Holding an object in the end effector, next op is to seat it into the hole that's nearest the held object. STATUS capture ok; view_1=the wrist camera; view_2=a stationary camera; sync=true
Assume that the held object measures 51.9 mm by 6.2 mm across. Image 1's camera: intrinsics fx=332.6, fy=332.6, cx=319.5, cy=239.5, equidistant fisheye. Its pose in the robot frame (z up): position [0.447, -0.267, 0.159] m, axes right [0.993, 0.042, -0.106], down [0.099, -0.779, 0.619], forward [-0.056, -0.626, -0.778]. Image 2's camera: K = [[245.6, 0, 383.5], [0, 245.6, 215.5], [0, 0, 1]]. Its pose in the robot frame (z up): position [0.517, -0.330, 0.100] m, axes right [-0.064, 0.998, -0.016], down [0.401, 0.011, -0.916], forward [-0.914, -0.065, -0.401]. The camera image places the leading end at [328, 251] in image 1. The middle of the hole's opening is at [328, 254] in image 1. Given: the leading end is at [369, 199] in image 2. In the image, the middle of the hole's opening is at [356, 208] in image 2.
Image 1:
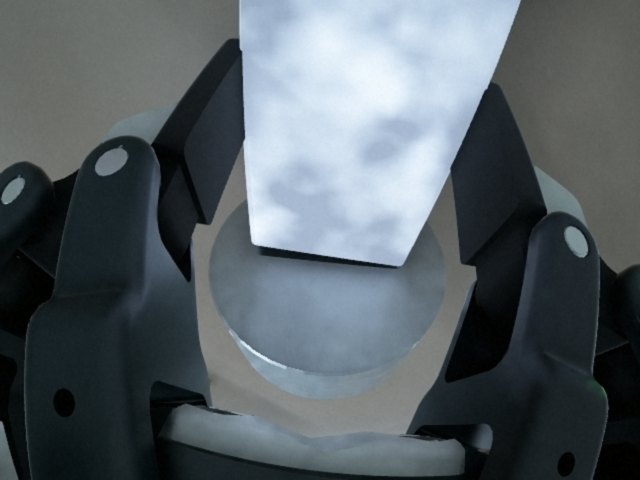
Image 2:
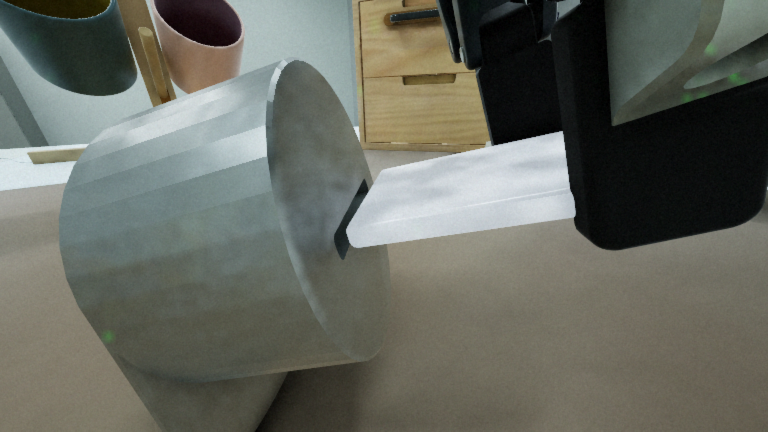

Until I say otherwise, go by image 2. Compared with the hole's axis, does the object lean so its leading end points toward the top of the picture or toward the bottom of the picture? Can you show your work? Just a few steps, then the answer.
Leading end at [369, 199]
30 mm back along its center line: [467, 180]
If it were straight, that would be at [464, 175]
The difference has a component of 5.5 px toward the bottom of the picture
At about 3.42 px/mm, that's 5.5 / 3.42 = 1.6 mm
Its back end leans asin(1.6 / 30) = 3° that way, so its leading end points toward the top of the picture
=> Up
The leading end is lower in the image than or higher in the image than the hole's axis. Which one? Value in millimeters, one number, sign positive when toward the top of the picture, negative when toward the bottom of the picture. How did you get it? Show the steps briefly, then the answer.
Leading end at [369, 199], hole at [356, 208]
Gap along the axis ≈ 4.8 mm
Pushed straight in, it lands at [354, 202]
Its miss has a component of 5.8 px toward the top of the picture
Scale that way ≈ 3.11 px/mm
Offset = 5.8 / 3.11 = 1.9 mm
=> 1.9
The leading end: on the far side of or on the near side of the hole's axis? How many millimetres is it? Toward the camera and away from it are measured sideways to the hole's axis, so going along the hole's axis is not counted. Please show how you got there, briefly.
Image 2: leading end at [369, 199], hole at [356, 208]
Image 1: leading end at [328, 251], hole at [328, 254]
Let g be the gap along the axis, d the offset away from image 2's camera, and s the offset downward in image 2
s ≈ -1.9 mm
In image 2 it looks 4.5 mm out along the axis: 0.96 g + 0.26 d = 4.5
In image 1 it looks -0.2 mm across the axis (right is positive): -0.93 d + 0.35 s = -0.2
Solving: g = 4.8 mm, d = -0.5 mm
=> Near side, 0.5 mm
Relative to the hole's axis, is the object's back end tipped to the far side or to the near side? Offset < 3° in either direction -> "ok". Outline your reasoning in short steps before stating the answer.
If it were straight, the object would be seen about 78° from end-on
It's seen about 74° from end-on
Its back end leans 78 - 74 = 4° to the near side, so its leading end points to the far side
=> Near side
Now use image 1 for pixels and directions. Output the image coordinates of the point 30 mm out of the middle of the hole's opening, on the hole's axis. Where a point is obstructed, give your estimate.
[332, 194]
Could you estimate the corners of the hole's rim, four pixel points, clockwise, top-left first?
[257, 239], [401, 253], [402, 269], [253, 254]
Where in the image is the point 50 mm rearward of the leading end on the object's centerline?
[354, 123]
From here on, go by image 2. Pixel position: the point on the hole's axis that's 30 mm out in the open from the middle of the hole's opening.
[450, 185]
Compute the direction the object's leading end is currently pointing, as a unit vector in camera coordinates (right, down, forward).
[-0.96, 0.16, 0.23]
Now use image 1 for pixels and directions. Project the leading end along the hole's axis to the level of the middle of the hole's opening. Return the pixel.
[327, 258]
